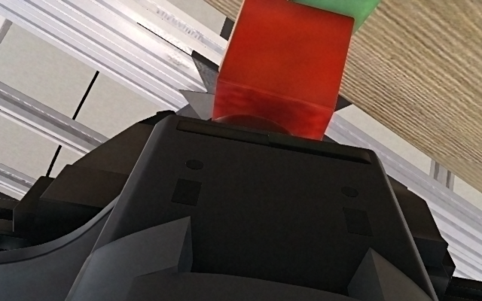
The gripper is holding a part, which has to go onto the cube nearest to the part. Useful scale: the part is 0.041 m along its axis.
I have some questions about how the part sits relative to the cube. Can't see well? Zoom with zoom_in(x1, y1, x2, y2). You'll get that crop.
zoom_in(110, 30, 370, 290)
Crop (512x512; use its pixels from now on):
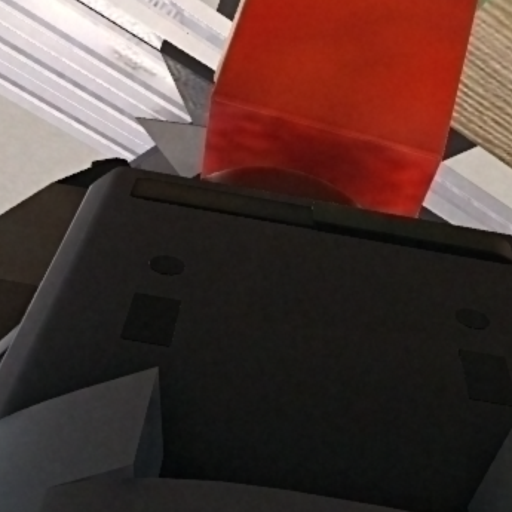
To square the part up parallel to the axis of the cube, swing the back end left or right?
Left
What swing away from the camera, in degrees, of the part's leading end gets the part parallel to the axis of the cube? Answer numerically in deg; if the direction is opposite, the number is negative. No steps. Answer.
-18
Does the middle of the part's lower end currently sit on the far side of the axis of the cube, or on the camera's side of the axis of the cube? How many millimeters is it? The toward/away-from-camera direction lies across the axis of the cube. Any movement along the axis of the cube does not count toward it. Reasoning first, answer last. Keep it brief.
Leading end at [270, 247], cube at [309, 189]
Gap along the axis ≈ 9.3 mm
Pushed straight on, it lands at [288, 186]
Its miss has a component of 2.5 px away from the camera
Scale that way ≈ 3.77 px/mm
Offset = 2.5 / 3.77 = 0.7 mm
=> Far side, 0.7 mm
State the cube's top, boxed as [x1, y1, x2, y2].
[194, 95, 449, 268]
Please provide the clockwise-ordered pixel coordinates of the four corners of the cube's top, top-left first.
[207, 95], [449, 165], [394, 268], [194, 210]
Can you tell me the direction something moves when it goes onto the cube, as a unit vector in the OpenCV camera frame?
[0.26, -0.86, 0.45]
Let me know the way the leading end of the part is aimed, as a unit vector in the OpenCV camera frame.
[0.12, -0.70, 0.70]
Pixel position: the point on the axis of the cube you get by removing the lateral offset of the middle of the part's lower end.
[292, 251]
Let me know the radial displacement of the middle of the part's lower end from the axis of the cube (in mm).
2.9 mm
